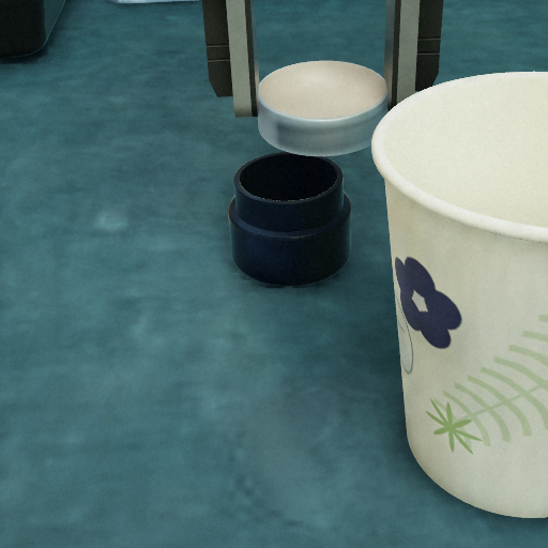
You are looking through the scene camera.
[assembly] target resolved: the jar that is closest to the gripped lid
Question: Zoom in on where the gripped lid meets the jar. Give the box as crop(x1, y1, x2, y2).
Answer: crop(150, 0, 490, 340)
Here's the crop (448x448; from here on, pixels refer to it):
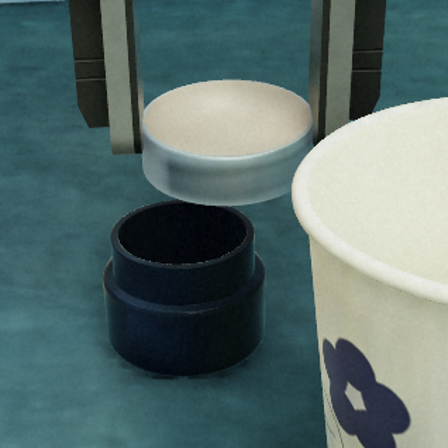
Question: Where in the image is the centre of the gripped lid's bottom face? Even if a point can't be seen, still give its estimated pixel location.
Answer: (227, 162)
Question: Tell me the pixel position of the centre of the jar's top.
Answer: (182, 231)
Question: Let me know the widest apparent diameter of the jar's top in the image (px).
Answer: 144
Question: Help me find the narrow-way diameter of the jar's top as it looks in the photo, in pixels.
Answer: 68
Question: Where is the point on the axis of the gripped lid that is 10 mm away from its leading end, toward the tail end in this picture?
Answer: (226, 124)
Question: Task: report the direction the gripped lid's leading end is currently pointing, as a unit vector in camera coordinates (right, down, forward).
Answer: [0.05, 0.78, 0.63]
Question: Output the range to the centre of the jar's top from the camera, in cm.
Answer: 26.8 cm
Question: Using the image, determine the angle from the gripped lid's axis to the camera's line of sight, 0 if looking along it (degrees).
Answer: 62
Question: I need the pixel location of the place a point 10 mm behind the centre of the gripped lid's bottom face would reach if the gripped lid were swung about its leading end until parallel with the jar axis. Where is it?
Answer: (226, 122)
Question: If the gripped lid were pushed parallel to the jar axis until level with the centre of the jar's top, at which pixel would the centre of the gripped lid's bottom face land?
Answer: (228, 235)
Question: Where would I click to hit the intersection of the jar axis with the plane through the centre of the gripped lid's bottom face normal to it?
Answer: (179, 159)
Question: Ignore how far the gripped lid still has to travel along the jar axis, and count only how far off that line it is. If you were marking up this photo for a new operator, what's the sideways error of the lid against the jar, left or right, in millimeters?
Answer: Right, 11 mm
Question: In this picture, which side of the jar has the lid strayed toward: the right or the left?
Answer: It has strayed toward the right.
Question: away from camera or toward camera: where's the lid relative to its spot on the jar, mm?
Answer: toward camera, 3 mm
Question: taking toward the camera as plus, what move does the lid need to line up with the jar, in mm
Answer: -3 mm
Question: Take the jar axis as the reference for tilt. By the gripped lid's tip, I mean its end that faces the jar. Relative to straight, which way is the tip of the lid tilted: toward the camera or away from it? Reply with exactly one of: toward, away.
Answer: away
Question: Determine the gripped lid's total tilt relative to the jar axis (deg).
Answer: 4
